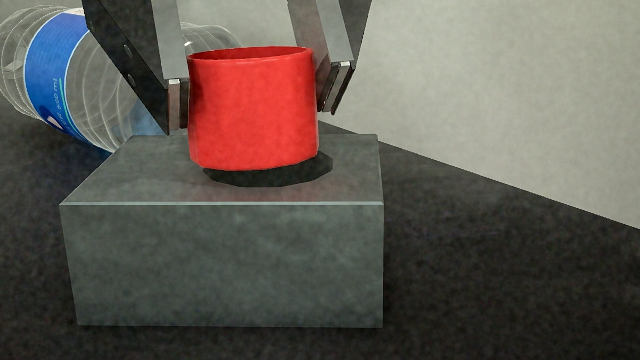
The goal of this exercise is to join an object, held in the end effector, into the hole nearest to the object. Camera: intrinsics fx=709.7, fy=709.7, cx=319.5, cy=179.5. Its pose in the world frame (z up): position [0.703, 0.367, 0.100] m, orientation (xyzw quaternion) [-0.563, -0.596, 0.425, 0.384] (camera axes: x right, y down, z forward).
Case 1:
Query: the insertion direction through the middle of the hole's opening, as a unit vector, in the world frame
[0.00, 0.00, -1.00]

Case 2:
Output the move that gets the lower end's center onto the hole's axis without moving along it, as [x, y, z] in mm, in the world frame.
[-1.5, 3.4, 0.0]

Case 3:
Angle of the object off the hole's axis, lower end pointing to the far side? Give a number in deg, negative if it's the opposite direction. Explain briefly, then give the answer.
Lower end at (255, 155)
20 mm back along its center line: (249, 84)
If it were straight, that would be at (251, 85)
The difference has a component of 1.0 px to the far side
At about 0.79 px/mm, that's 1.0 / 0.79 = 1.3 mm
Its back end leans asin(1.3 / 20) = 4° that way, so its lower end points to the near side
=> -4

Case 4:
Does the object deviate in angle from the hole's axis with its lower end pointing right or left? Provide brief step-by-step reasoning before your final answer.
Lower end at (255, 155)
20 mm back along its center line: (249, 84)
If it were straight, that would be at (251, 85)
The difference has a component of 2.0 px left
At about 3.71 px/mm, that's 2.0 / 3.71 = 0.5 mm
Its back end leans asin(0.5 / 20) = 1° that way, so its lower end points right
=> Right

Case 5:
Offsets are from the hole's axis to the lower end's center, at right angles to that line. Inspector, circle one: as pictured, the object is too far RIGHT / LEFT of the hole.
Left

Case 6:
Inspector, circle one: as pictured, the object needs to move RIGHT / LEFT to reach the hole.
Right

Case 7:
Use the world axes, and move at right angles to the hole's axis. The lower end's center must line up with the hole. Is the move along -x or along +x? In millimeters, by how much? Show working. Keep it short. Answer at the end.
Move right ≈ 3.6 mm, along [-0.16, 0.99, 0.00]
Move to the far side ≈ 1.0 mm, along [-0.99, -0.16, 0.00]
x: 3.6 × -0.16 + 1.0 × -0.99 = -1.6 mm
=> -x, 1.6 mm

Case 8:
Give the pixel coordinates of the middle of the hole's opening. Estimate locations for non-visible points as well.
(269, 164)

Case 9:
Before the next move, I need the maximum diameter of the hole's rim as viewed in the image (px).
130 px

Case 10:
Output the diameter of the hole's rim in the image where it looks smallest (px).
42 px

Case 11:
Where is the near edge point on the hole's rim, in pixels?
(270, 187)

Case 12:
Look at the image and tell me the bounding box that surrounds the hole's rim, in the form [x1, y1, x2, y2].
[202, 145, 333, 187]

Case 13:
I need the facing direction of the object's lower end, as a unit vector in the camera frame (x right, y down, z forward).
[0.05, 0.96, 0.29]

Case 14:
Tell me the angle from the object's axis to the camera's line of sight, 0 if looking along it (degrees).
76°

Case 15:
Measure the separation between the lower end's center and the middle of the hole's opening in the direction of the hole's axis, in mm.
3.2 mm

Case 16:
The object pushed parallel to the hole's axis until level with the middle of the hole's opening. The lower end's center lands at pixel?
(256, 166)
